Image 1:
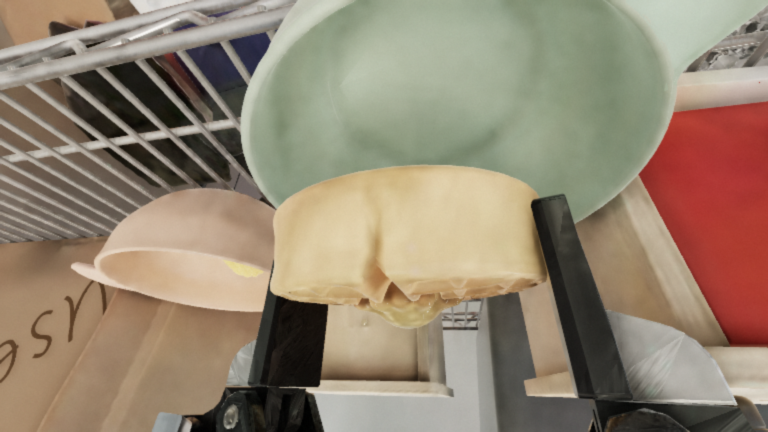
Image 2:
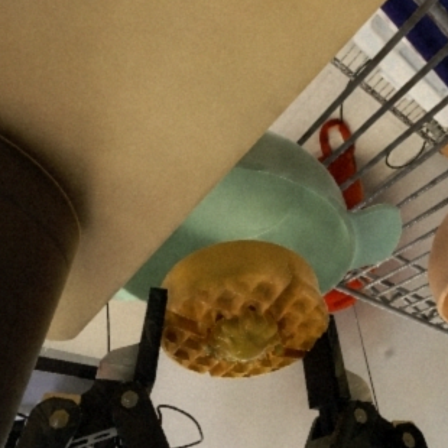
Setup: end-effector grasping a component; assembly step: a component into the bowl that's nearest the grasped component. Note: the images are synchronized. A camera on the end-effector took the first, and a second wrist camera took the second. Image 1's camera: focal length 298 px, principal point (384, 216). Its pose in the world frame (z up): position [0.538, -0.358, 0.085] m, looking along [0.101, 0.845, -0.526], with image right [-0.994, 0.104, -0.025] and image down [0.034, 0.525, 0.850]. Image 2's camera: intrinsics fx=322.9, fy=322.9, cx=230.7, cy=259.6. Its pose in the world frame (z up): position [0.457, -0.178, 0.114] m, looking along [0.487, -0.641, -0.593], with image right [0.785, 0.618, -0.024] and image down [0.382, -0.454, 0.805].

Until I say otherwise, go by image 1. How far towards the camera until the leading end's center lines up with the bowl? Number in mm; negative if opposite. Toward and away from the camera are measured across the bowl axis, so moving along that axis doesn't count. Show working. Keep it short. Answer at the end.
Image 1: leading end at (403, 218), bowl at (435, 186)
Image 2: leading end at (239, 297), bowl at (224, 266)
Let g be the gap along the axis, d the offset away from image 1's camera, and s the offset to the right in image 1
s ≈ -10.4 mm
In image 1 it looks 8.6 mm out along the axis: 0.8 g + 0.6 d + 0.04 s = 8.6
In image 2 it looks 14.5 mm out along the axis: 0.82 g - 0.48 d - 0.33 s = 14.5
Solving: g = 12.5 mm, d = -1.7 mm
So: -1.7

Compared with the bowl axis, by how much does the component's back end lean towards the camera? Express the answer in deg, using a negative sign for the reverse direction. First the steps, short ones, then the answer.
If it were straight, the component would be seen about 59° from end-on
It's seen about 72° from end-on
Its back end leans 72 - 59 = 13° away from the camera, so its leading end points towards the camera
So: -13

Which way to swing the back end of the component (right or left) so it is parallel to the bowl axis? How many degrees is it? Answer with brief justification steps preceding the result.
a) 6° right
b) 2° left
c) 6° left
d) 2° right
Leading end at (403, 218)
30 mm back along its center line: (409, 323)
If it were straight, that would be at (404, 320)
The difference has a component of 3.9 px right
At about 3.86 px/mm, that's 3.9 / 3.86 = 1.0 mm
Its back end leans asin(1.0 / 30) = 2° that way, so its leading end points left
So: b

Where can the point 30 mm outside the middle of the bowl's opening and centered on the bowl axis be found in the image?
(442, 274)

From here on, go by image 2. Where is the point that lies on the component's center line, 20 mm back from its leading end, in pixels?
(244, 332)

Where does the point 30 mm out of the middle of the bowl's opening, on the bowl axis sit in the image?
(221, 324)

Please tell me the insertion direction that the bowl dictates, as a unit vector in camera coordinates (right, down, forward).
[0.02, -0.81, 0.59]

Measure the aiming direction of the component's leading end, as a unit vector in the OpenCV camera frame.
[-0.09, -0.66, 0.75]

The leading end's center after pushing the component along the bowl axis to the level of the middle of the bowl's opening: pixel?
(239, 275)

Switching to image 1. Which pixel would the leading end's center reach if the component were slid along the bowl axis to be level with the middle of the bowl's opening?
(402, 185)

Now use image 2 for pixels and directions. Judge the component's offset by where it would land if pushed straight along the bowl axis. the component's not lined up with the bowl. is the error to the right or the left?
to the right

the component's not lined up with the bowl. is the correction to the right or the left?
to the left
